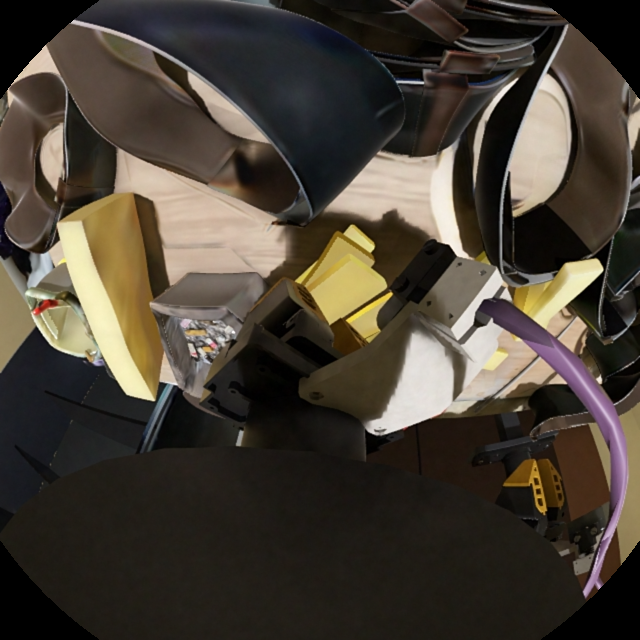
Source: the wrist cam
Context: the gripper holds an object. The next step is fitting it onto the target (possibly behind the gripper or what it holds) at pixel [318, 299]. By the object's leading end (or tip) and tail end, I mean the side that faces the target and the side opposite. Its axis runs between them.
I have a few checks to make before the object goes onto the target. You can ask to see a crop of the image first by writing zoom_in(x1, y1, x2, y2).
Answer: zoom_in(240, 200, 470, 430)
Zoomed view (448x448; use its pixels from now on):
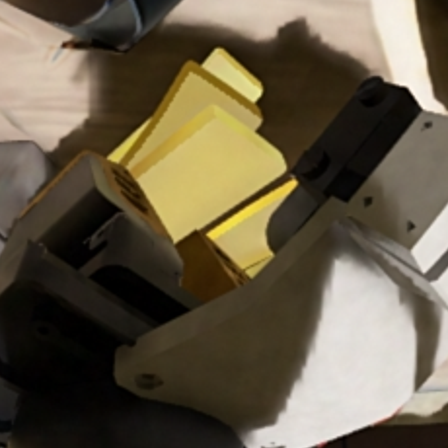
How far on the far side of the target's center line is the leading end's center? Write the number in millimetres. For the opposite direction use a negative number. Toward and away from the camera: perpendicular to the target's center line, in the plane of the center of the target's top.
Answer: 2.8
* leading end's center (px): (151, 201)
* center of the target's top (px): (152, 193)
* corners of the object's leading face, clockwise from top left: (44, 240), (219, 94), (280, 154), (101, 280)
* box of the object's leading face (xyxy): [44, 94, 280, 280]
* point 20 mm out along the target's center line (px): (145, 228)
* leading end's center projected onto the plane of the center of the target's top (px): (151, 199)
